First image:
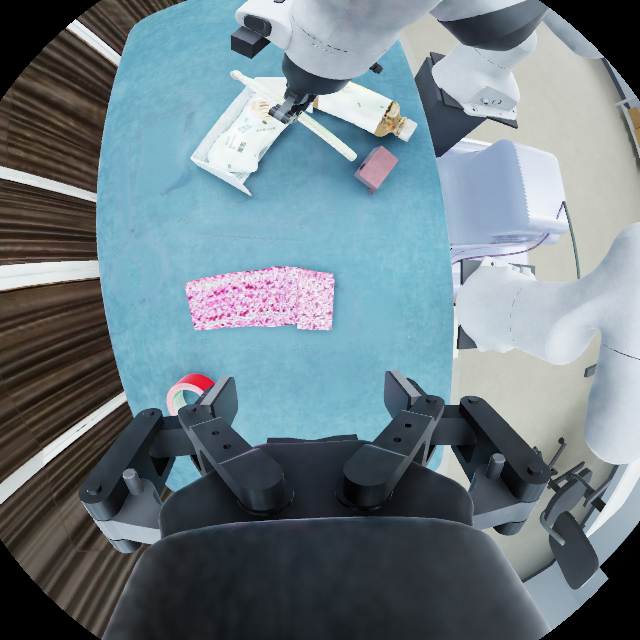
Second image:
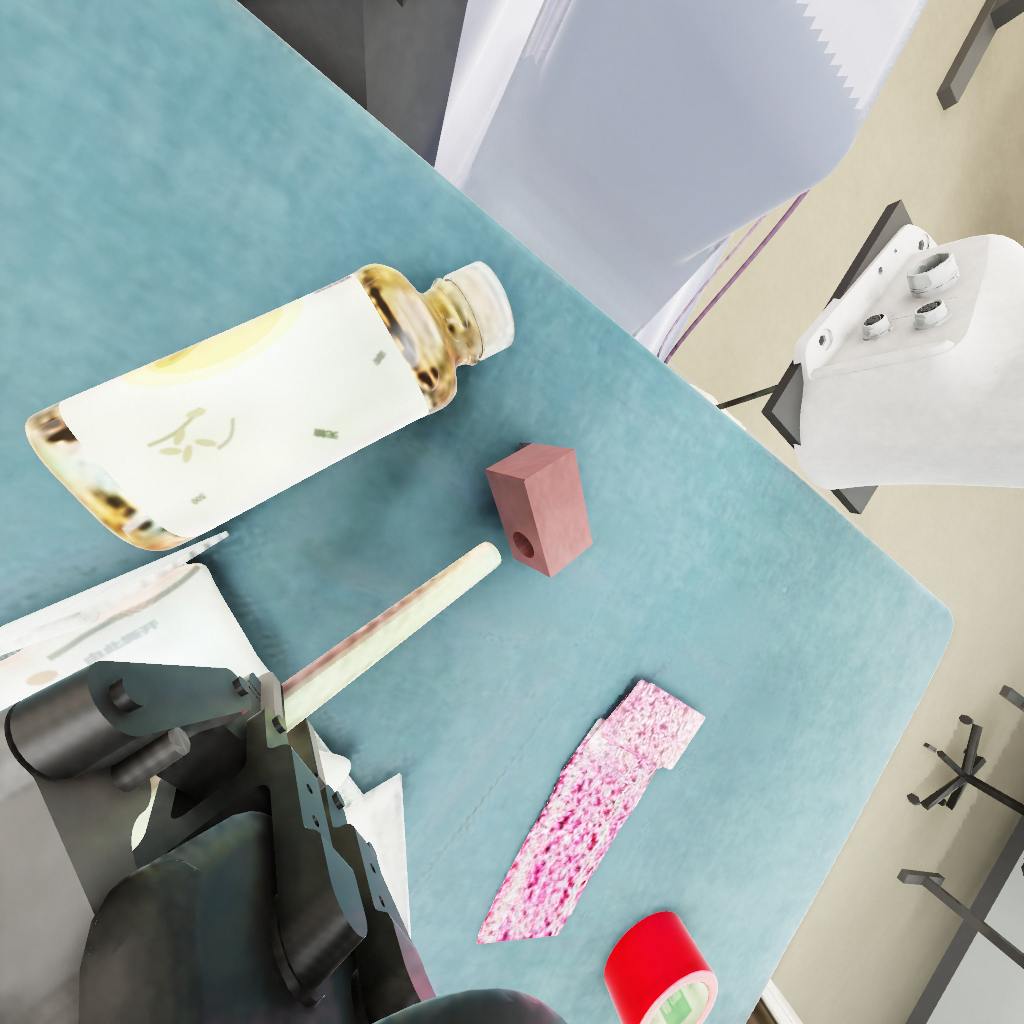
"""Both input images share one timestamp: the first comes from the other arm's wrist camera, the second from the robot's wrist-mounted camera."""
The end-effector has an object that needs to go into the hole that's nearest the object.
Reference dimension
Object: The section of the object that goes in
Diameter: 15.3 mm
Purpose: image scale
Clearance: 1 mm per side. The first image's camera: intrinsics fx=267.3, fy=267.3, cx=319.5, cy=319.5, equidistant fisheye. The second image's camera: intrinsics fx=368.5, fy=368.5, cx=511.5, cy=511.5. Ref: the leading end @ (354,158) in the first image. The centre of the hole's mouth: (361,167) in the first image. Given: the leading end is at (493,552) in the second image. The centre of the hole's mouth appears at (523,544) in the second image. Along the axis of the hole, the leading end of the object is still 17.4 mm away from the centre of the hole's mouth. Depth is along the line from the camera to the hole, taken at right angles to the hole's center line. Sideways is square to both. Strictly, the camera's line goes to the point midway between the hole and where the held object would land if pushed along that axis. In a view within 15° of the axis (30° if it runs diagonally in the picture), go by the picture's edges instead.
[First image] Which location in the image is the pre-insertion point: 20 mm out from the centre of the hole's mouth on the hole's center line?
(352,159)
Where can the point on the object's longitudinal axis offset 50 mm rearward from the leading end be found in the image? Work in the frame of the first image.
(330,138)
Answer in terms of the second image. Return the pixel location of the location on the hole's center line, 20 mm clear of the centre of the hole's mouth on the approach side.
(496,564)
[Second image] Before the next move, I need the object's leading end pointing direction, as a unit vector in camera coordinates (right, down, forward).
[0.68, -0.47, 0.56]
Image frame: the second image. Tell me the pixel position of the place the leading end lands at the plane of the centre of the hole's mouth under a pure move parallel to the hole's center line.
(516,535)
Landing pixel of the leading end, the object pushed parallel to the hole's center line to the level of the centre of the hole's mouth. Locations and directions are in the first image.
(362,164)
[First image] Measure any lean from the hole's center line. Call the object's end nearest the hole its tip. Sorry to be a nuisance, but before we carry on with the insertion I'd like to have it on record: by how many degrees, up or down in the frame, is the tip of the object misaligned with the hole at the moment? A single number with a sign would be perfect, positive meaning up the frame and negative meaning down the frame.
-4°
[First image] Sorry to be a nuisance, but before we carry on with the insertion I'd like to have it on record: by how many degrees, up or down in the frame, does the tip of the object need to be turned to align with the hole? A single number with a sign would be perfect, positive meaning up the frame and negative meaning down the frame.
+4°
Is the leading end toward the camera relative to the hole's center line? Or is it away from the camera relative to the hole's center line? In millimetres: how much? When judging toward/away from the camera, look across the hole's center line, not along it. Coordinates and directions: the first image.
away, 5.2 mm
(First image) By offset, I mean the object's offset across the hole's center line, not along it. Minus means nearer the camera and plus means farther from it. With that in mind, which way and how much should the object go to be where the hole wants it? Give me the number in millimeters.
-5.2 mm
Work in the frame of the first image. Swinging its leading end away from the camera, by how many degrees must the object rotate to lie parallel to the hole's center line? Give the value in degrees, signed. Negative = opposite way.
-5
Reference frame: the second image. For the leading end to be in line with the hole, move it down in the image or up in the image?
down
